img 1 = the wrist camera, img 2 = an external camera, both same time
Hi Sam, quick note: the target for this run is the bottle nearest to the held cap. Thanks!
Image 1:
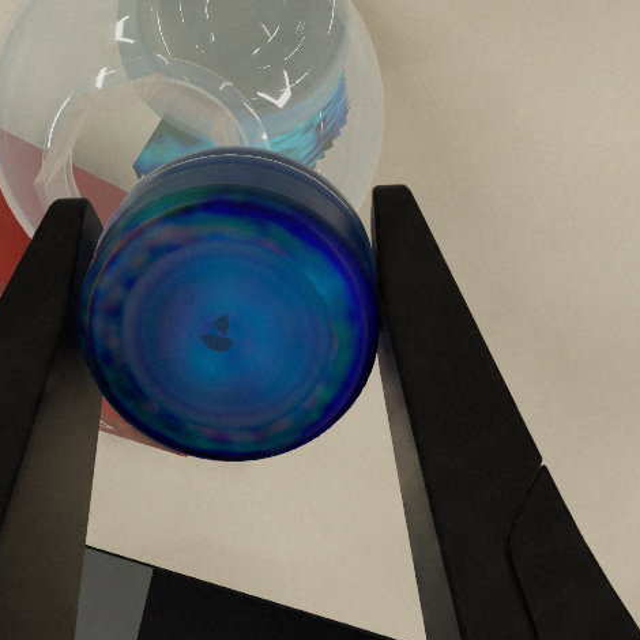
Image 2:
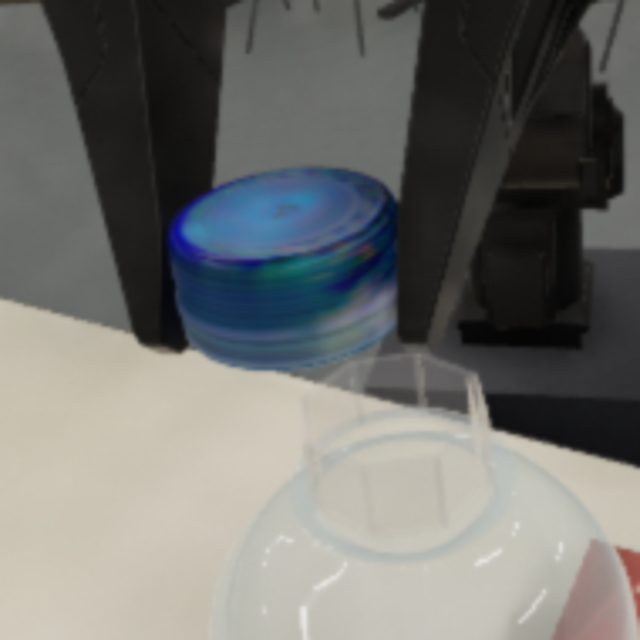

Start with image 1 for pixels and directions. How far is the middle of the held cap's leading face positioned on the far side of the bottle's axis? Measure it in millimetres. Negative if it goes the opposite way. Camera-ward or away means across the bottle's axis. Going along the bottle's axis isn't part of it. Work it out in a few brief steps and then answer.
Image 1: leading end at [237, 276], bottle at [140, 195]
Image 2: leading end at [298, 308], bottle at [390, 406]
Let g be the gap along the axis, d the offset away from image 1's camera, and s the offset to the right in image 1
s ≈ 14.6 mm
In image 1 it looks 3.0 mm out along the axis: 0.36 g + 0.92 d - 0.15 s = 3.0
In image 2 it looks 15.3 mm out along the axis: 0.8 g + 0.48 d + 0.35 s = 15.3
Solving: g = 12.2 mm, d = 0.9 mm
Final answer: 0.9

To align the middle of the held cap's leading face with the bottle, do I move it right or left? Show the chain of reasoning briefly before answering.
Leading end at [237, 276], bottle at [140, 195]
Gap along the axis ≈ 12.3 mm
Pushed straight on, it lands at [244, 238]
Its miss has a component of 112.5 px right
Scale that way ≈ 7.72 px/mm
Offset = 112.5 / 7.72 = 14.6 mm
Final answer: Left

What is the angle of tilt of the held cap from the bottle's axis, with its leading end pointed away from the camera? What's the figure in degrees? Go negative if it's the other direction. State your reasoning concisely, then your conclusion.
If it were straight, the held cap would be seen about 24° from end-on
It's seen about 24° from end-on
Its rear end leans 24 - 24 = 0°
Final answer: 0

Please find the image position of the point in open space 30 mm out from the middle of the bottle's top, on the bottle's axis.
[88, 291]

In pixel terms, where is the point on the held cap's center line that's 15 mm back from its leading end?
[226, 334]

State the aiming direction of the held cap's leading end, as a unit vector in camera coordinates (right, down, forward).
[0.06, -0.33, 0.94]

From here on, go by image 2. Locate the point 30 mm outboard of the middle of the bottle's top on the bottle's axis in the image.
[366, 214]

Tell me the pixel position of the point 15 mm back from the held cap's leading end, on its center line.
[281, 213]

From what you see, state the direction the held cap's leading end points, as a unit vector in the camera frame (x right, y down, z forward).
[0.12, 0.89, 0.45]

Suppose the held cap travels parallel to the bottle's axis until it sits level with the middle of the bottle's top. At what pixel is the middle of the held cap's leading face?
[310, 378]

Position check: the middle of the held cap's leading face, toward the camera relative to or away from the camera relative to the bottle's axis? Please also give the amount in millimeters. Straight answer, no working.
Away, 9.7 mm

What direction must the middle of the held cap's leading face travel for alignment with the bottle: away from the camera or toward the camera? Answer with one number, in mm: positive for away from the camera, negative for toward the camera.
-9.7
